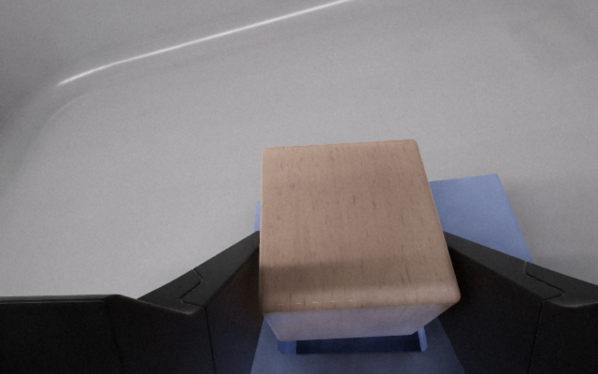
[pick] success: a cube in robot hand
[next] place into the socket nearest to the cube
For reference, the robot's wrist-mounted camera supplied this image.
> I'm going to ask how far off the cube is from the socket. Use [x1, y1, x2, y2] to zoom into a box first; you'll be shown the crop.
[190, 44, 520, 374]
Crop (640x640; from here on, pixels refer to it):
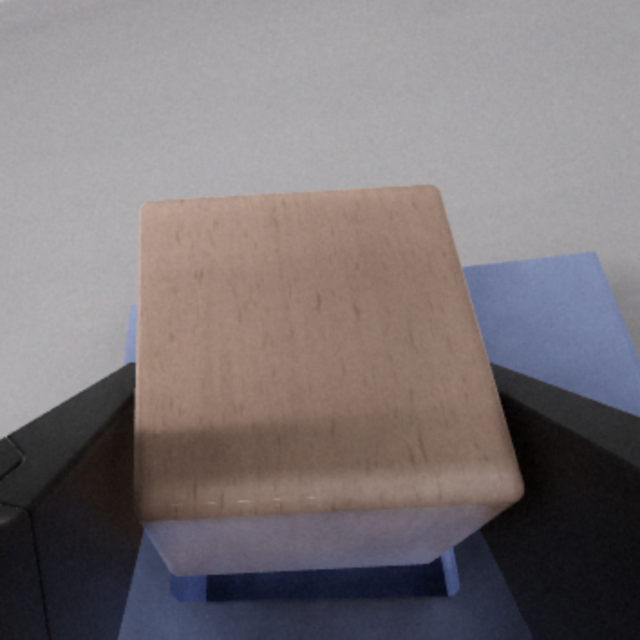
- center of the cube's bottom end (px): [287, 438]
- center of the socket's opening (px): [300, 455]
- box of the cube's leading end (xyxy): [167, 323, 434, 578]
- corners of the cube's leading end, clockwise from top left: [167, 335], [385, 323], [434, 564], [169, 578]
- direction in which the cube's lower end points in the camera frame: [0.04, 0.53, 0.85]
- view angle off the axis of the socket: 22°
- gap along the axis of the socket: 0.007 m
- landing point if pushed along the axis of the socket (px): [292, 452]
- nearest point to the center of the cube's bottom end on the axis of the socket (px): [296, 441]

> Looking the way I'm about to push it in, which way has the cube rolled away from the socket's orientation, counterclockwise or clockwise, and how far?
Counterclockwise, 3°.

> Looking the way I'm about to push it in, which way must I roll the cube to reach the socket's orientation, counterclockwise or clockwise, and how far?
Clockwise, 3°.

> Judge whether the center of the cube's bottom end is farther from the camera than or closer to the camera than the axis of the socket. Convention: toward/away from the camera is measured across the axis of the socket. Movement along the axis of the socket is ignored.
farther

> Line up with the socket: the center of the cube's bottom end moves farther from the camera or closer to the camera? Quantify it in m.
closer, 0.001 m

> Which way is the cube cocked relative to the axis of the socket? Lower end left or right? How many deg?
left, 9°

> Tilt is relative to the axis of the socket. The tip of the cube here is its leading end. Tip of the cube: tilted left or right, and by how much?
Left by 9°

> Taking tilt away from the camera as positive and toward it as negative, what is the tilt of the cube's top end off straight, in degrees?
-7°

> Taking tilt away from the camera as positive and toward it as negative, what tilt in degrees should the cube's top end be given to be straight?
+7°

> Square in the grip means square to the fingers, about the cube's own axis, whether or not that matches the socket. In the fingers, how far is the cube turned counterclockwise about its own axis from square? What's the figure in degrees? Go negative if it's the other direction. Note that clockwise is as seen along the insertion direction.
+2
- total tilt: 12°
